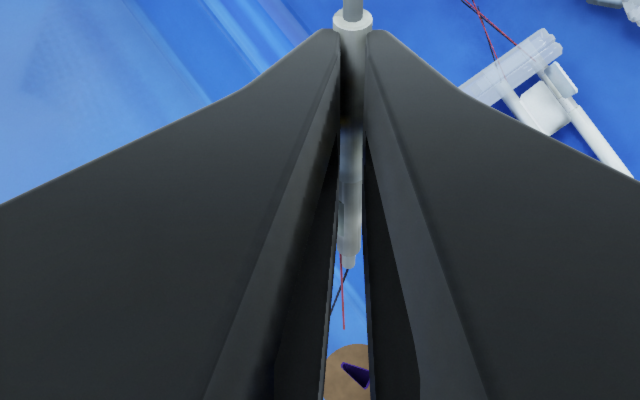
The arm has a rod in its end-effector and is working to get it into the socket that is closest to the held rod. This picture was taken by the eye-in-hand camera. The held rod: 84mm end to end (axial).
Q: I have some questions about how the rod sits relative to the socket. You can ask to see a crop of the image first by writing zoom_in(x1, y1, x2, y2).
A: zoom_in(220, 190, 430, 400)
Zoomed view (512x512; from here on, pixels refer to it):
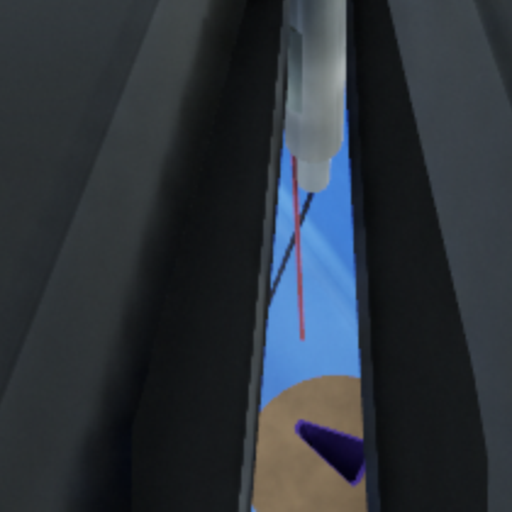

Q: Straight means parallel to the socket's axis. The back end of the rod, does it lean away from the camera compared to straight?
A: No

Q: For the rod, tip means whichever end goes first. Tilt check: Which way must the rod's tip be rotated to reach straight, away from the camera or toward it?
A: The tip must be rotated 7.6° toward the camera.

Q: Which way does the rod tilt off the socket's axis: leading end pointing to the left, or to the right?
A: Left

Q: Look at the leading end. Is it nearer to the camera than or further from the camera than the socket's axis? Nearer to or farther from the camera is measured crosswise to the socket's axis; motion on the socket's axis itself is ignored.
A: Further

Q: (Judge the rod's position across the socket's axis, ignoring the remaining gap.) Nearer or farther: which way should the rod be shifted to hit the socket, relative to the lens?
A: Nearer
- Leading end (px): (282, 331)
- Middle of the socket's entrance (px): (327, 452)
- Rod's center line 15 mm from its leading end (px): (281, 238)
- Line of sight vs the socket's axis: 31.0 deg
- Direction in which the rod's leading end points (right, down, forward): [0.02, 0.64, 0.77]
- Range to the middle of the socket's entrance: 15.5 cm
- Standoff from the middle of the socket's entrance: 9.8 mm
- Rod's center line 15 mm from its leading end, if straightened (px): (239, 232)
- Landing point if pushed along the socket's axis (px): (306, 388)
